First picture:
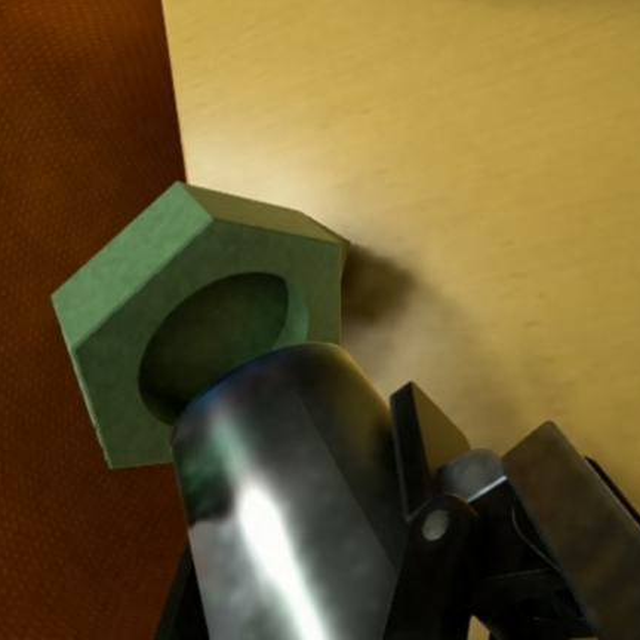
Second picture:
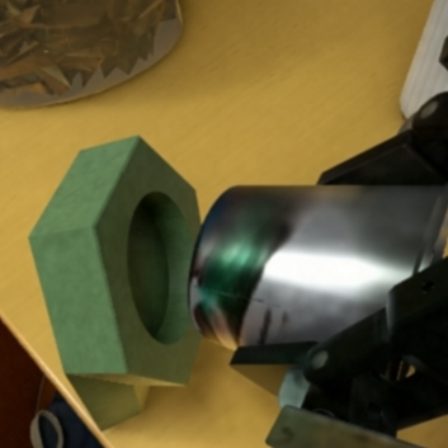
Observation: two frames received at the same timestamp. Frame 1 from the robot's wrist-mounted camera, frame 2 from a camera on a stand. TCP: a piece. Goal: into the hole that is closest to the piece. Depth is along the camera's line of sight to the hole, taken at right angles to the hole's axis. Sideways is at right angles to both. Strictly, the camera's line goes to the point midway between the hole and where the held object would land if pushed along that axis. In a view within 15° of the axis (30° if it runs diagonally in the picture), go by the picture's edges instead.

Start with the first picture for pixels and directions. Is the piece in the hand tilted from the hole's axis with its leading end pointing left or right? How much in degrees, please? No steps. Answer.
10° right
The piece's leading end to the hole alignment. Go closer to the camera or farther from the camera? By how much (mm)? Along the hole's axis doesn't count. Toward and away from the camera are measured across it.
0.1 mm closer
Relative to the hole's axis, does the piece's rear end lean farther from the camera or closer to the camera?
Farther
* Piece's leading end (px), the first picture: (263, 400)
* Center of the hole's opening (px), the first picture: (230, 353)
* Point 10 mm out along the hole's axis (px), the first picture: (245, 373)
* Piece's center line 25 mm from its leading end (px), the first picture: (303, 488)
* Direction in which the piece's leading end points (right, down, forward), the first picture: [-0.44, -0.65, 0.62]
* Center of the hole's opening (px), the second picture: (166, 269)
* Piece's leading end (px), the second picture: (220, 263)
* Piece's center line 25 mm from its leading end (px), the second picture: (291, 277)
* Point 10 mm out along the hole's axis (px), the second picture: (191, 266)
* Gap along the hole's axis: 21.3 mm
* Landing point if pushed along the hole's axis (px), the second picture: (165, 269)
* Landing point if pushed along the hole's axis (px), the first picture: (229, 354)
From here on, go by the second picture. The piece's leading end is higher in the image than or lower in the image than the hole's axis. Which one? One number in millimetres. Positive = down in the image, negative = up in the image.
0.3
